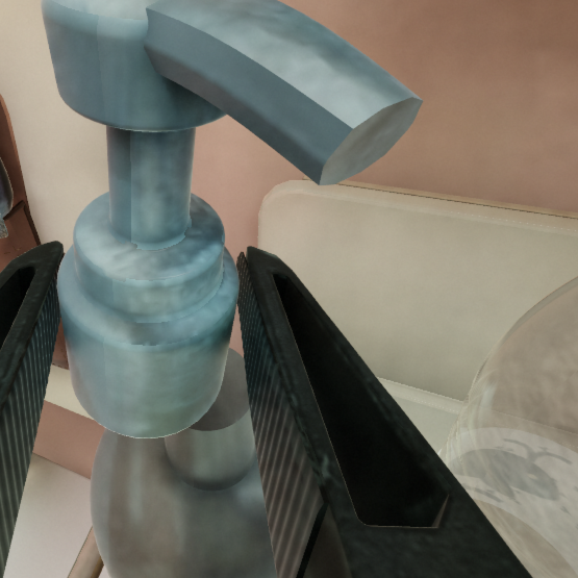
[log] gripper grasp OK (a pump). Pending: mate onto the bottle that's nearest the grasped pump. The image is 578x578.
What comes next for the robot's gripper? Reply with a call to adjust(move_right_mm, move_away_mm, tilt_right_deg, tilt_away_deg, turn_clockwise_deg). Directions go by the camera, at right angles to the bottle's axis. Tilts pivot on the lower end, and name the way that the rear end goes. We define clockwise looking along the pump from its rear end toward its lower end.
adjust(11.9, 9.7, -7, 3, 0)
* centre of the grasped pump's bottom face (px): (147, 363)
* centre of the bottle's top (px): (205, 382)
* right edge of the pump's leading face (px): (221, 359)
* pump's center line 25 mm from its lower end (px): (148, 273)

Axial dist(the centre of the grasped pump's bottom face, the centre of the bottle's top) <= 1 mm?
no
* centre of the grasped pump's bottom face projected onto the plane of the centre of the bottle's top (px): (159, 428)
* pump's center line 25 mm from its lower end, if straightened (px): (129, 270)
